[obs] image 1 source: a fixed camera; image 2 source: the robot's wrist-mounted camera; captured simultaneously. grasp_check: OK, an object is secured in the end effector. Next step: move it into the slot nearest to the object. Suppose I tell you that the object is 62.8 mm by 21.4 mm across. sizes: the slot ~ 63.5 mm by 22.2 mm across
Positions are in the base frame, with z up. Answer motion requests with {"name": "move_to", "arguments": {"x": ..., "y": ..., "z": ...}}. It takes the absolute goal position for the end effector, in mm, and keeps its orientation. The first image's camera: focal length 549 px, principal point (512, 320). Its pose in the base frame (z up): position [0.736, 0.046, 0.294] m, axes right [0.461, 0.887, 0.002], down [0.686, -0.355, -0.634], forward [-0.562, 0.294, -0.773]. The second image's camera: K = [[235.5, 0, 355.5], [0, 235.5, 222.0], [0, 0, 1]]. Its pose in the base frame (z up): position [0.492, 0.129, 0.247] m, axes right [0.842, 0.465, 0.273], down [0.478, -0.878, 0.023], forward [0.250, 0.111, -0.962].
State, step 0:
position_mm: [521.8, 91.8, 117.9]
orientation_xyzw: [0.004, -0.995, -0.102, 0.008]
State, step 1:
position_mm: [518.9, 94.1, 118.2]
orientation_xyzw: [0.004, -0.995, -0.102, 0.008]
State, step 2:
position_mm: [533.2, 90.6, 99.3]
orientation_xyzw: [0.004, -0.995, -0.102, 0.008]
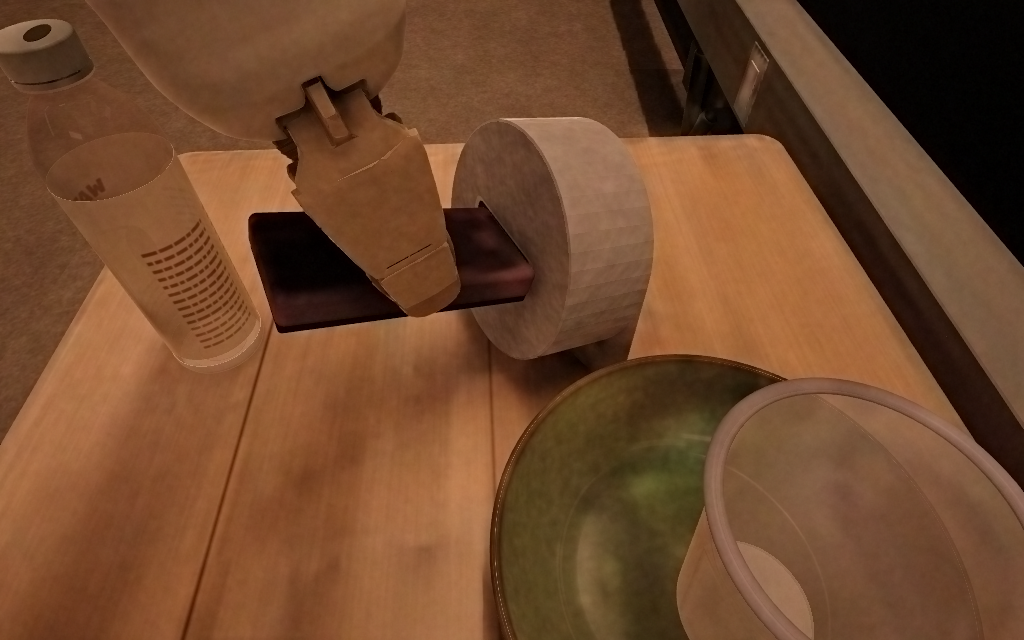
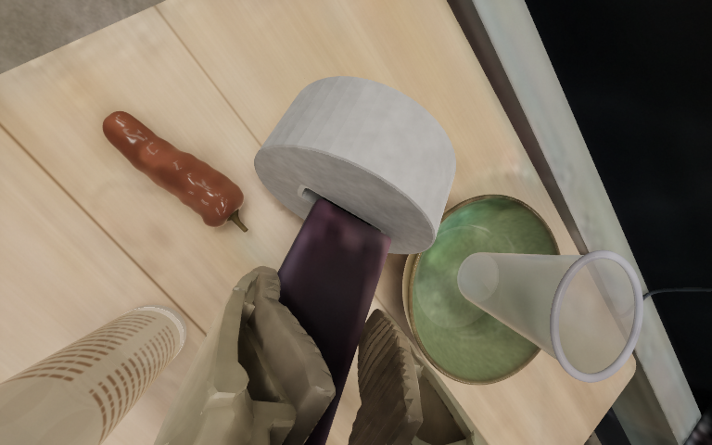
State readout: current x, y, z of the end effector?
[533.2, 90.6, 99.3]
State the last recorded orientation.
[0.004, -0.995, -0.102, 0.008]
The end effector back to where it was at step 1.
{"name": "move_to", "arguments": {"x": 518.9, "y": 94.1, "z": 118.2}}
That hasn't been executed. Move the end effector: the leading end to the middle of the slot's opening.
{"name": "move_to", "arguments": {"x": 523.0, "y": 91.6, "z": 96.4}}
